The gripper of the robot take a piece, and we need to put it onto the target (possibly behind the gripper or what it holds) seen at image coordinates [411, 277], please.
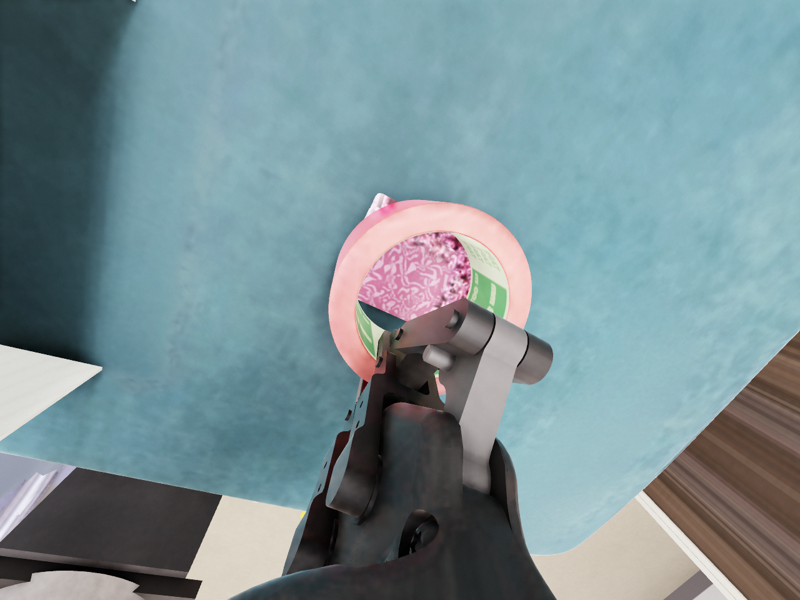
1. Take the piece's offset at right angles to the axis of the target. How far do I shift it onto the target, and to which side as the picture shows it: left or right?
1.6 mm to the left
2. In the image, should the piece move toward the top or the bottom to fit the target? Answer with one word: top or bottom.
top
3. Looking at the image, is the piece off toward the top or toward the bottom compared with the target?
It's off toward the bottom of the image.
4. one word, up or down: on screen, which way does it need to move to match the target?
up
